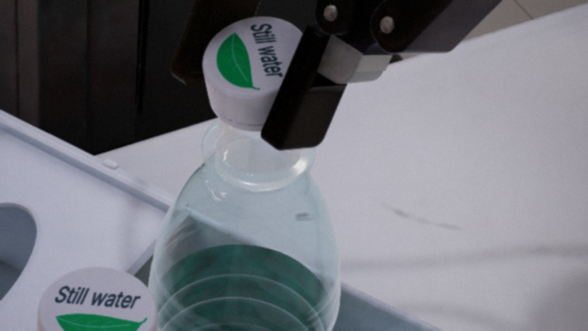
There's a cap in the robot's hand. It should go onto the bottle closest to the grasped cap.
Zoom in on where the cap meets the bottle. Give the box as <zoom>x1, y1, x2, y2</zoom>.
<zoom>170, 20, 320, 170</zoom>
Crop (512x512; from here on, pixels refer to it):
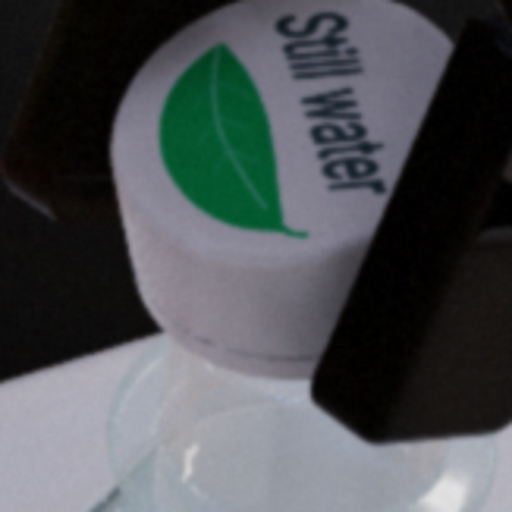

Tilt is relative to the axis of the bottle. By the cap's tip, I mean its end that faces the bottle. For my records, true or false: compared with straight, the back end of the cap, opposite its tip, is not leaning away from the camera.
True

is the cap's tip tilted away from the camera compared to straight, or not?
yes

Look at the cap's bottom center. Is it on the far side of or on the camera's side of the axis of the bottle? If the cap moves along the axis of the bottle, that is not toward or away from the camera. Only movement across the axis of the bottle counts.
far side

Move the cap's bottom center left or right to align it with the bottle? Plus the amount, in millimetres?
right, 0.2 mm

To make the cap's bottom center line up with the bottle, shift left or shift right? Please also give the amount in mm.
right, 0.2 mm

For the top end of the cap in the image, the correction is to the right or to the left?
right
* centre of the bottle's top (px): [315, 307]
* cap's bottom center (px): [320, 235]
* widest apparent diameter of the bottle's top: 290 px
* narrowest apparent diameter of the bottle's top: 195 px
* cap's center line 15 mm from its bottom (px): [292, 122]
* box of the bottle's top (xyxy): [170, 210, 460, 406]
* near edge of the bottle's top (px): [305, 407]
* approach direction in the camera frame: [-0.08, 0.72, 0.69]
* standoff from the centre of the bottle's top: 6.8 mm
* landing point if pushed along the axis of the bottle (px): [314, 293]
